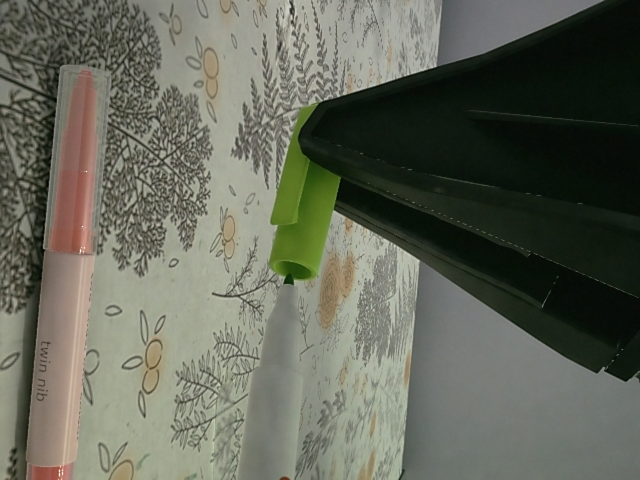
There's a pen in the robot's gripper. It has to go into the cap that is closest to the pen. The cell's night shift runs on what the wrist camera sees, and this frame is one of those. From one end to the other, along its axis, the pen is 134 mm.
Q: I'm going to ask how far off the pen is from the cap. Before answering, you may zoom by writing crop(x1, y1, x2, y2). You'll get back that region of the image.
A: crop(230, 210, 430, 410)
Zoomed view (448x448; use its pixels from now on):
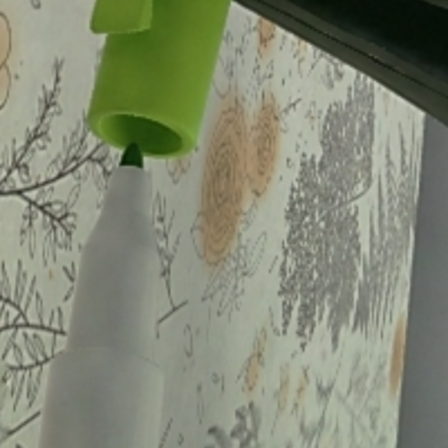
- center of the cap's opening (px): [140, 134]
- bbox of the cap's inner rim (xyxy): [99, 114, 182, 152]
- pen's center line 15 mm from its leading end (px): [117, 283]
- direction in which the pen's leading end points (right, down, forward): [0.08, -0.82, 0.57]
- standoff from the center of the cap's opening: 2 mm
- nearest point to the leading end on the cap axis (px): [137, 149]
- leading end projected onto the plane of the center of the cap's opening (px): [138, 127]
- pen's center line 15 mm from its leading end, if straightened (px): [97, 289]
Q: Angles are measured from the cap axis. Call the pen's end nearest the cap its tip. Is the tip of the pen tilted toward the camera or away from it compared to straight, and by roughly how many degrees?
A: Away from the camera, 10°
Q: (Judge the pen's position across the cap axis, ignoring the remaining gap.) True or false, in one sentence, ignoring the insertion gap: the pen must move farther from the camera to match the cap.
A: True, it must move farther from the camera.
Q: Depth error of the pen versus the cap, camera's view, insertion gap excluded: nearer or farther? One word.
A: nearer
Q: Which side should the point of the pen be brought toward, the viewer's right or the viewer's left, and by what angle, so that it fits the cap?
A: The viewer's right, 6°
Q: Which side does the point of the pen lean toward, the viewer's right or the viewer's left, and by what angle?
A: The viewer's left, 6°
